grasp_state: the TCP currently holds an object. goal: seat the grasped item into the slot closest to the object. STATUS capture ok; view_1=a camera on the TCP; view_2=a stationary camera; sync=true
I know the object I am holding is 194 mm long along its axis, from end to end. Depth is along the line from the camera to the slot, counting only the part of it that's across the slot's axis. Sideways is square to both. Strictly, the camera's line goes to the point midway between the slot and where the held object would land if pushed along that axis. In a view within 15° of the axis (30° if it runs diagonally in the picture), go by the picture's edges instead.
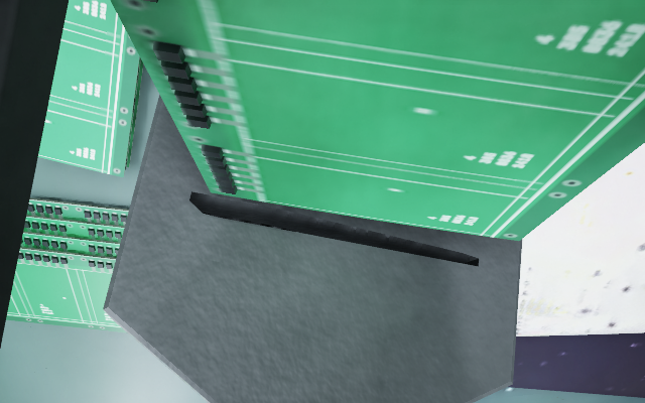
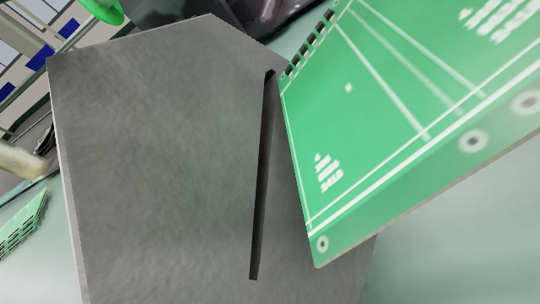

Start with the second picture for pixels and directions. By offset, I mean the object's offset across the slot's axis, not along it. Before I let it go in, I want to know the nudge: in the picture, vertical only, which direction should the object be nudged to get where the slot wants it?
Up

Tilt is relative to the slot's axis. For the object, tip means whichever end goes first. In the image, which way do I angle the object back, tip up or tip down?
Tip up

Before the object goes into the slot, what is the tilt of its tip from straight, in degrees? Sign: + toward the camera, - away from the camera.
+13°

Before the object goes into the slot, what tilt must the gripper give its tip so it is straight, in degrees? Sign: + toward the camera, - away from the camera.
-13°

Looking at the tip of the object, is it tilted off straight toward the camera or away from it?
Toward
